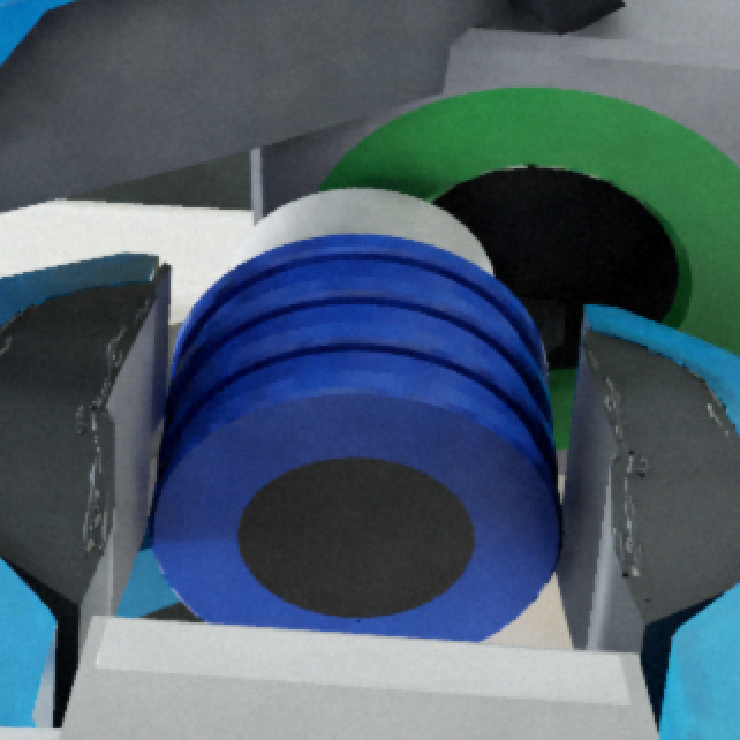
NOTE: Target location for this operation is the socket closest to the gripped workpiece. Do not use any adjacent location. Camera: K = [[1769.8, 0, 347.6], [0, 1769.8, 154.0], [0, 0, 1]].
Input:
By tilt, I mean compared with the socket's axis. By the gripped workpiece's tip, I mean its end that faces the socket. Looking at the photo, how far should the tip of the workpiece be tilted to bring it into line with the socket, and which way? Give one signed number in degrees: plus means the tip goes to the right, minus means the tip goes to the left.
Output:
5.9°
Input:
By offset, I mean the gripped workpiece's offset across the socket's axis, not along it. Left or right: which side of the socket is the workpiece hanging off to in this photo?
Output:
left
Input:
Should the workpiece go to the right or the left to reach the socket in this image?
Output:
The right
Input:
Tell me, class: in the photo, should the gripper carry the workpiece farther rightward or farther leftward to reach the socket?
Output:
It should carry it farther rightward.
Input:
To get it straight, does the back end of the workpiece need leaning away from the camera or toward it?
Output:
Away from the camera
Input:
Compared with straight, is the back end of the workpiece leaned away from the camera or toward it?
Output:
Toward the camera
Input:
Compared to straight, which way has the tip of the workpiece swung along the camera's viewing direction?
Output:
Away from the camera
